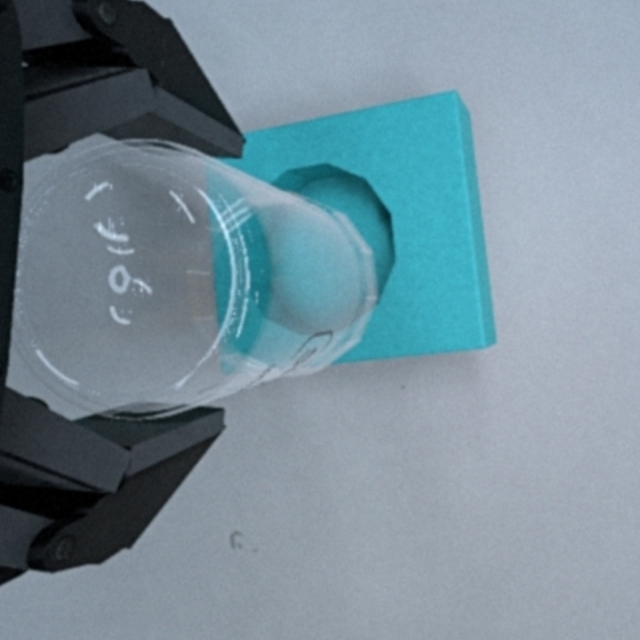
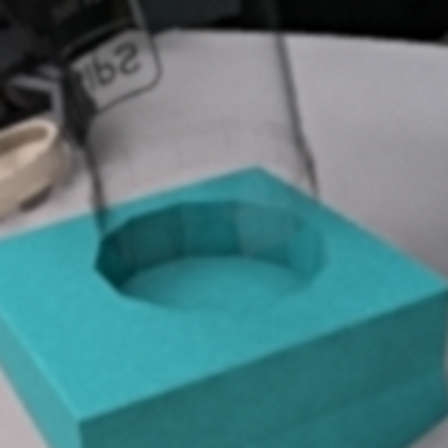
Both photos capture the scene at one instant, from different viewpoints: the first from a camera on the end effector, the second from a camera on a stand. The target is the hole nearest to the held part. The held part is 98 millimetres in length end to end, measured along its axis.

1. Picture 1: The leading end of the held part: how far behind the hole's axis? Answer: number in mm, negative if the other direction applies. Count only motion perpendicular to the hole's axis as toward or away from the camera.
5

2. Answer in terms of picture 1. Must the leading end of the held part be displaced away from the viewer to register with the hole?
No
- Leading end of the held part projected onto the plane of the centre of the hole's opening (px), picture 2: [210, 225]
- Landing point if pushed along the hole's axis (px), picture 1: [299, 285]
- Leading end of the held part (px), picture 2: [208, 209]
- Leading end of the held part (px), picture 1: [292, 285]
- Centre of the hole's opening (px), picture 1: [314, 249]

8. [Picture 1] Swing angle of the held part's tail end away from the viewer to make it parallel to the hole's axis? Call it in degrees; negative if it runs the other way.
7.7
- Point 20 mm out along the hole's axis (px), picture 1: [289, 244]
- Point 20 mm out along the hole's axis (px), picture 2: [207, 192]
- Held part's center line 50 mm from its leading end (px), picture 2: [175, 69]
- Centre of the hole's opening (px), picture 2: [211, 249]
